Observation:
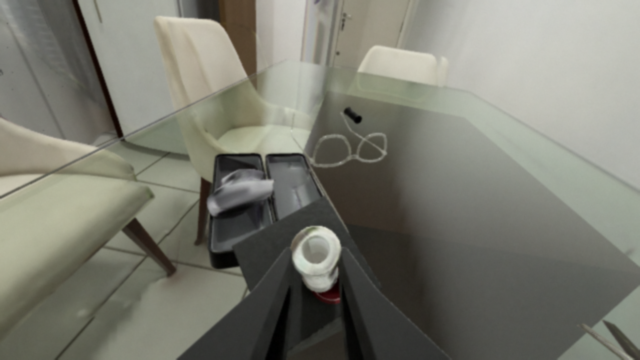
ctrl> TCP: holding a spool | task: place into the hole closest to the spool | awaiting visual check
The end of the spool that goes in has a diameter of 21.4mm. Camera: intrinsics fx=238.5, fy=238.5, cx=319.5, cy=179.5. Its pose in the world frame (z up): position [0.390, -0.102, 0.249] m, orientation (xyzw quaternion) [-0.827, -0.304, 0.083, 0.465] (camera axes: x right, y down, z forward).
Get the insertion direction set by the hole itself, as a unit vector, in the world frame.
[-0.18, 0.50, -0.85]
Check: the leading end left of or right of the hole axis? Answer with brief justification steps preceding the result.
Leading end at [319, 272], hole at [332, 275]
Gap along the axis ≈ 3.2 mm
Pushed straight in, it lands at [320, 272]
Its miss has a component of 12.2 px left
Scale that way ≈ 1.66 px/mm
Offset = 12.2 / 1.66 = 7.3 mm
Final answer: Left
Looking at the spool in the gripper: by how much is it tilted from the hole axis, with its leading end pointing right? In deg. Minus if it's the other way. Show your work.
Leading end at [319, 272]
30 mm back along its center line: [316, 261]
If it were straight, that would be at [318, 267]
The difference has a component of 1.5 px left
At about 2.08 px/mm, that's 1.5 / 2.08 = 0.7 mm
Its rear end leans asin(0.7 / 30) = 1° that way, so its leading end points right
Final answer: 1
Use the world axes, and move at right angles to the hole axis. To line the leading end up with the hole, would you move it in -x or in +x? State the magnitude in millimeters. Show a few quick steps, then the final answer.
Move right ≈ 7.3 mm, along [0.81, 0.57, 0.16]
Move down in the image ≈ 1.3 mm, along [0.56, -0.65, -0.51]
x: 7.3 × 0.81 + 1.3 × 0.56 = 6.6 mm
Final answer: 6.6 mm +x
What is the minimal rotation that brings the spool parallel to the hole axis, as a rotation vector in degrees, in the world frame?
[4, 4, 2]
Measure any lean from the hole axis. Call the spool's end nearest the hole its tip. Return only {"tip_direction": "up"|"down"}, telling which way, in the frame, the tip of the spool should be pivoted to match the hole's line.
{"tip_direction": "up"}
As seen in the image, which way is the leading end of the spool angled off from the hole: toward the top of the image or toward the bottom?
bottom
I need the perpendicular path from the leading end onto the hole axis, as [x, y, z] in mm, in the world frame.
[6.6, 3.3, 0.5]
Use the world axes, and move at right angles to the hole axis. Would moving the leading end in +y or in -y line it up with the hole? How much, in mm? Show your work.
Move right ≈ 7.3 mm, along [0.81, 0.57, 0.16]
Move down in the image ≈ 1.3 mm, along [0.56, -0.65, -0.51]
y: 7.3 × 0.57 + 1.3 × -0.65 = 3.3 mm
Final answer: 3.3 mm +y
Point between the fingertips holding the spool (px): [316, 257]
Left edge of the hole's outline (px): [309, 275]
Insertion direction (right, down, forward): [0.02, 0.43, 0.90]
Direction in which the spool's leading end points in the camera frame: [0.05, 0.52, 0.86]
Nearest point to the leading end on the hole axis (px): [332, 274]
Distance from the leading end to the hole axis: 7.5 mm
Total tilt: 6°
